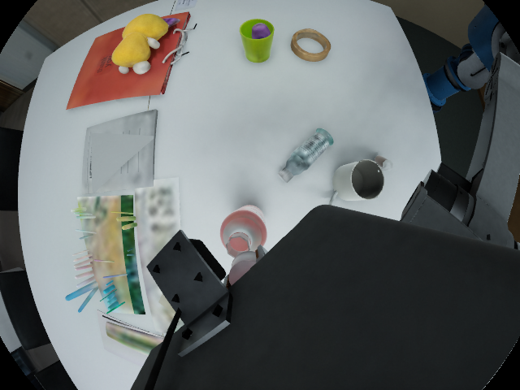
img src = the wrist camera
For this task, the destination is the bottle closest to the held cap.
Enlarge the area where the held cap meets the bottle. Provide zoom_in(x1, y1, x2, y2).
zoom_in(200, 220, 300, 320)
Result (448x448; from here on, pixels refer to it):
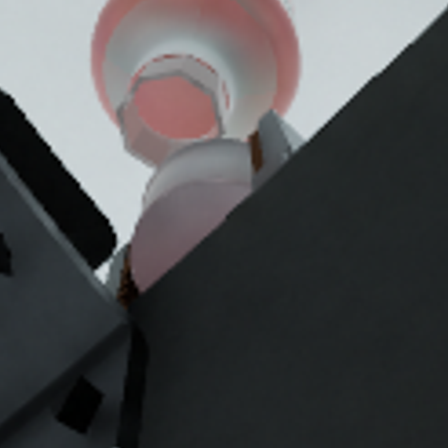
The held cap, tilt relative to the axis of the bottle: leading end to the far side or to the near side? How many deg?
far side, 1 degree
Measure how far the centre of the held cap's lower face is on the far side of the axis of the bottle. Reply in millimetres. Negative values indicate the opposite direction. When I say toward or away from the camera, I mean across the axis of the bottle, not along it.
7.2
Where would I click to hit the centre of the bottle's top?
(169, 122)
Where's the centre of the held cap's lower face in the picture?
(223, 217)
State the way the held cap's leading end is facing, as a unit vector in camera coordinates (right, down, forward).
[0.00, 0.02, 1.00]
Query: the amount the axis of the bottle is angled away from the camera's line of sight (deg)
15 degrees
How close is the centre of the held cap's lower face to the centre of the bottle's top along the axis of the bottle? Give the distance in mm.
Unclear from this far: about 18 to 40 mm. A closer look would help.
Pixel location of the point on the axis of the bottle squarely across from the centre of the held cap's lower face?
(152, 162)
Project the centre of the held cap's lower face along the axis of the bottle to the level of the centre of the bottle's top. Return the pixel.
(230, 170)
